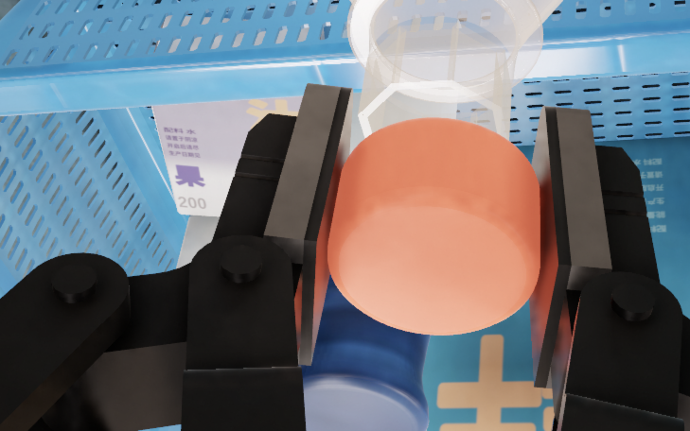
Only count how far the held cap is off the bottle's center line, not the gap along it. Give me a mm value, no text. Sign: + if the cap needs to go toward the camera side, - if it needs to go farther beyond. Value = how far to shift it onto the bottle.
-3.2

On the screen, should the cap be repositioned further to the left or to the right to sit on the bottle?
It should be repositioned further to the left.

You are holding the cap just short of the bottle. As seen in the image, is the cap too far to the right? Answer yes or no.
Yes

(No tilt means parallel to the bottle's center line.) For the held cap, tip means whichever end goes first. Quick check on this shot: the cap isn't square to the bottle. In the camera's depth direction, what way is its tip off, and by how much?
Away from the camera, 7°

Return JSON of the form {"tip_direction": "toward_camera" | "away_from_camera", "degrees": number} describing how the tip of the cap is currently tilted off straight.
{"tip_direction": "away_from_camera", "degrees": 7}

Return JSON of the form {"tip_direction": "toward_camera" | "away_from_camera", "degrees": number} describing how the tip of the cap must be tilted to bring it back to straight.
{"tip_direction": "toward_camera", "degrees": 7}
